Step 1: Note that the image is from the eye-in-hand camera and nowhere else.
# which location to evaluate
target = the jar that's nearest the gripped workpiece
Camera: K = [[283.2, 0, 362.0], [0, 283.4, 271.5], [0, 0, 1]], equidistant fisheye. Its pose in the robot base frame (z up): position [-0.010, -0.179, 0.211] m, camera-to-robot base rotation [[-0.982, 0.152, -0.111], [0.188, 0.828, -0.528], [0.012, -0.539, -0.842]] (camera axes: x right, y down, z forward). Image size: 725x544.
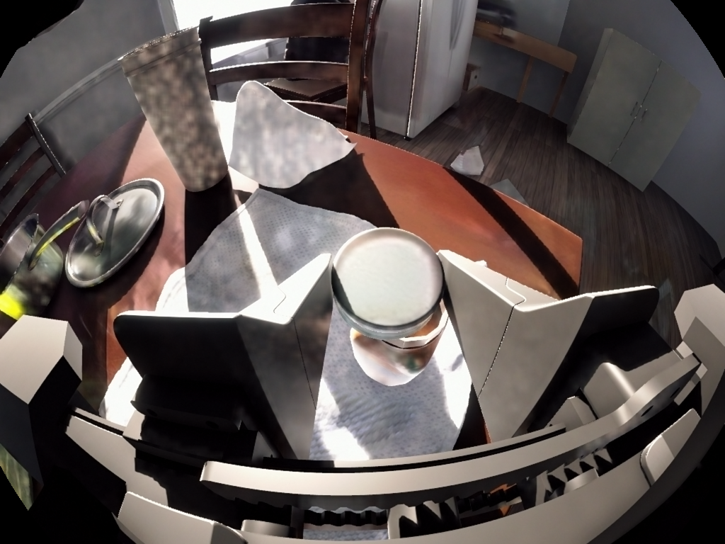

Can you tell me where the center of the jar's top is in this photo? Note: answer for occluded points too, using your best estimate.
[409, 300]
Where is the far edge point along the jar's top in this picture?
[417, 266]
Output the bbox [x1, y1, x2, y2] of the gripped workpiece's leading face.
[333, 244, 438, 340]
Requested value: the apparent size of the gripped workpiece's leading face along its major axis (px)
105 px
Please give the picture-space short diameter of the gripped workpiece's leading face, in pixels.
96 px
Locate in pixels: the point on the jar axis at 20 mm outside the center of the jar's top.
[418, 275]
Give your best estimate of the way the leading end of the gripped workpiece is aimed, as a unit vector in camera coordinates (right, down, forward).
[-0.01, 0.47, 0.88]
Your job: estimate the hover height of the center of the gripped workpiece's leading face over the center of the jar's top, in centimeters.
0.8 cm
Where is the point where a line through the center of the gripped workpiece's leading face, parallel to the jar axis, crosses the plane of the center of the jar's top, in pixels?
[384, 298]
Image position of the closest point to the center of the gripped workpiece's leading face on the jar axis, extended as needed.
[412, 291]
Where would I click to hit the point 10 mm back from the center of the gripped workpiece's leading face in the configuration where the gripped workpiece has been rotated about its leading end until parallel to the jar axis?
[388, 274]
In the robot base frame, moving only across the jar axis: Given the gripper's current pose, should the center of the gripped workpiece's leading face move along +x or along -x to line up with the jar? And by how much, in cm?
-x, 1.0 cm
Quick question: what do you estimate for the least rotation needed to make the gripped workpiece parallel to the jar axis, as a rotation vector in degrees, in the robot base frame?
[5, -1, 0]
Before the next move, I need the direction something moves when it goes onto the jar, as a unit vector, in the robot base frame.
[0.00, 0.00, -1.00]
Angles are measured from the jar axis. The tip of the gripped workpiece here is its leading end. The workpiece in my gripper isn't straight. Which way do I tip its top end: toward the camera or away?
Away from the camera.
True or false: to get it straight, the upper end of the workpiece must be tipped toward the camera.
False
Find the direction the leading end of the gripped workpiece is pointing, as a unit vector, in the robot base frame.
[-0.02, -0.08, -1.00]
